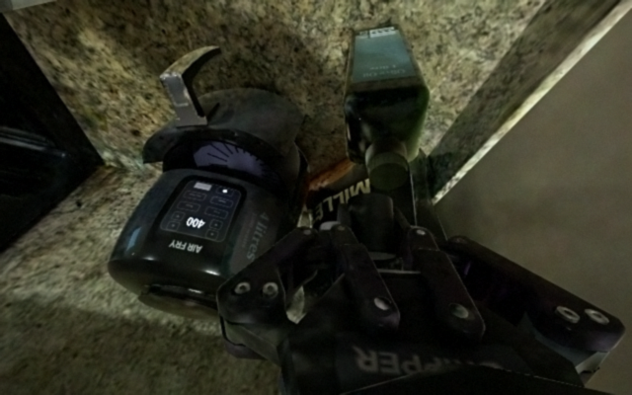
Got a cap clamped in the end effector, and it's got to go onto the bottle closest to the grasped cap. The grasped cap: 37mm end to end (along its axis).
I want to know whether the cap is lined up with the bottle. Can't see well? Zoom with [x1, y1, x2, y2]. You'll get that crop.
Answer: [300, 160, 440, 300]
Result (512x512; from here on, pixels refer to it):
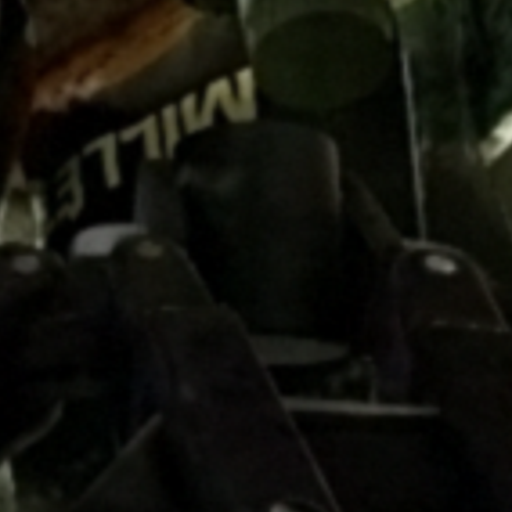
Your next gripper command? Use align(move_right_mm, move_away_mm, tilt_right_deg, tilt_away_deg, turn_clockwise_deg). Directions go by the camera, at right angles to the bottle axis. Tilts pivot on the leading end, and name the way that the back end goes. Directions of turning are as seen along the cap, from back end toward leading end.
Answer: align(14.1, -2.8, 1, -18, 0)
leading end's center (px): (252, 153)
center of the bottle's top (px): (320, 63)
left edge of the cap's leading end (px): (172, 157)
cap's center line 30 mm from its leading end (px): (257, 308)
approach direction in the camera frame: [0.14, -0.74, 0.65]
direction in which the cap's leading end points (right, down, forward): [0.06, -0.91, 0.40]
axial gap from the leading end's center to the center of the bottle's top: 20.7 mm
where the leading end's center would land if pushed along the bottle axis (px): (250, 79)
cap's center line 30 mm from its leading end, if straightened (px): (255, 288)
